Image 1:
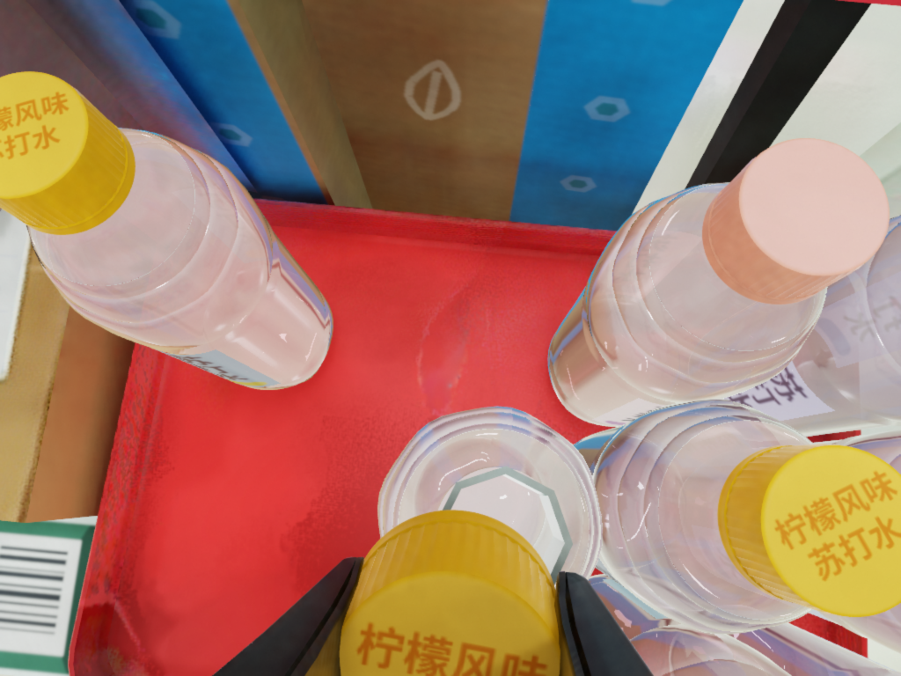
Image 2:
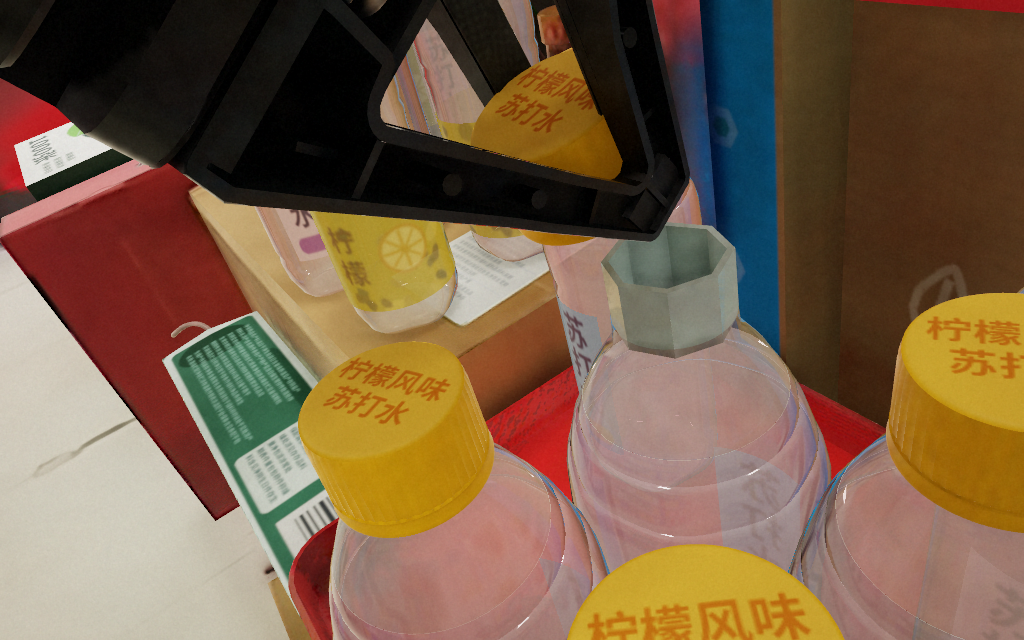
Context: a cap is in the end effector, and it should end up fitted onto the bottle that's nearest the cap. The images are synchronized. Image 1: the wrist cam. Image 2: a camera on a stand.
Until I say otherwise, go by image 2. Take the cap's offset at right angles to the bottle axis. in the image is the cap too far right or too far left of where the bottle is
too far left
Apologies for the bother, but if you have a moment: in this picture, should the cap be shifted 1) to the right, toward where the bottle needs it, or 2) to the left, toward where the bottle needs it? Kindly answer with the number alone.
1
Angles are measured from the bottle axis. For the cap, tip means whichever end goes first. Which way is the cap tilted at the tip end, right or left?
Right
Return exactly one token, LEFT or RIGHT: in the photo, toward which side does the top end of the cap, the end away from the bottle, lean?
LEFT
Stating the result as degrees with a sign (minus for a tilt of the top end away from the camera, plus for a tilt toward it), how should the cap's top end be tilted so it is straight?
-11.3°
